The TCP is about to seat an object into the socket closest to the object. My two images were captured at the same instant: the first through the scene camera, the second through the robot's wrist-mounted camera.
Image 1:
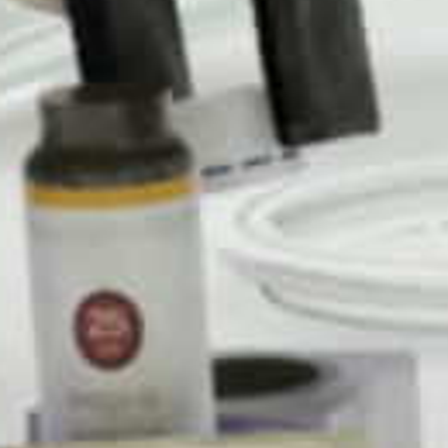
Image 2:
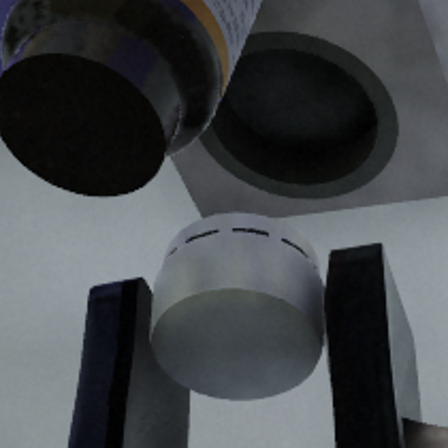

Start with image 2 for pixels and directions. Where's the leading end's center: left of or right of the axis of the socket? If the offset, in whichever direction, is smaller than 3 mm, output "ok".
ok
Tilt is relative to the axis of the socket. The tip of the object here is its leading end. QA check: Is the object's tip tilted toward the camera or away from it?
The tip is tilted 3.1° away from the camera.
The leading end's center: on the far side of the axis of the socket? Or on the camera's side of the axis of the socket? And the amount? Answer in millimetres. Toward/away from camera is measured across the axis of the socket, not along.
2.6 mm to the far side
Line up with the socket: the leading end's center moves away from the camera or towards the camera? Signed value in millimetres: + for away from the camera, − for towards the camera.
-2.6
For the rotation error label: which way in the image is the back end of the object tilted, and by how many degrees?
Right, 10.3°
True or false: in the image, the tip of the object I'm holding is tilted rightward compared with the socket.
False
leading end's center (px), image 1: (239, 184)
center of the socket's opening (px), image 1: (236, 377)
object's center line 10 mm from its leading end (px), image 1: (225, 117)
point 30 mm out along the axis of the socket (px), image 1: (223, 177)
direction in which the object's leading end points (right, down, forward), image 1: [0.21, 0.97, 0.11]
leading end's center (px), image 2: (241, 269)
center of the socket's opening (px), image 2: (291, 119)
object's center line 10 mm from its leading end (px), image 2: (237, 327)
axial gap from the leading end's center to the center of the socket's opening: 28.6 mm
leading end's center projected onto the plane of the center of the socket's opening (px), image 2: (286, 132)
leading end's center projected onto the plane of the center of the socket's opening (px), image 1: (251, 374)
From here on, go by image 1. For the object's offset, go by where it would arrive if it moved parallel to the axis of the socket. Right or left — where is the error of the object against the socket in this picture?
Right
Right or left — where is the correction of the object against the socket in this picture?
Left
